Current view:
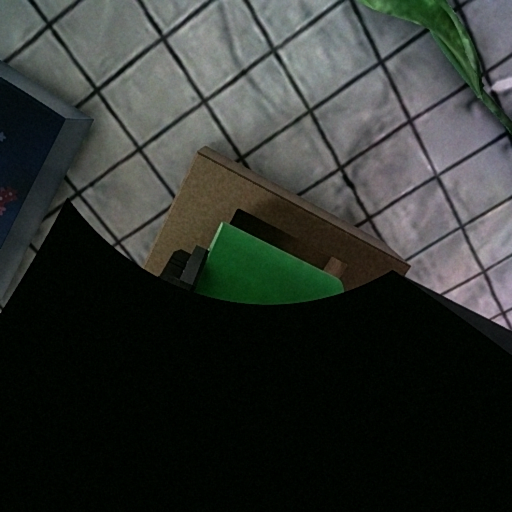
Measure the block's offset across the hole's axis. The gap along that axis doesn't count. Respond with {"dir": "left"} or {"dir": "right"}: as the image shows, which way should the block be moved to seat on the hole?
{"dir": "right"}

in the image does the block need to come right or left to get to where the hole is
right

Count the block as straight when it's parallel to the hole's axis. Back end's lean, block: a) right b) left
a

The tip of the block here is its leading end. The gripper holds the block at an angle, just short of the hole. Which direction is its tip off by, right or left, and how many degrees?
Left, 6 degrees

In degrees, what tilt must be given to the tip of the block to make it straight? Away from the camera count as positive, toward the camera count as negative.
-12°

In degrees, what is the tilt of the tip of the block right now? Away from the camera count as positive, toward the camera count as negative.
+12°
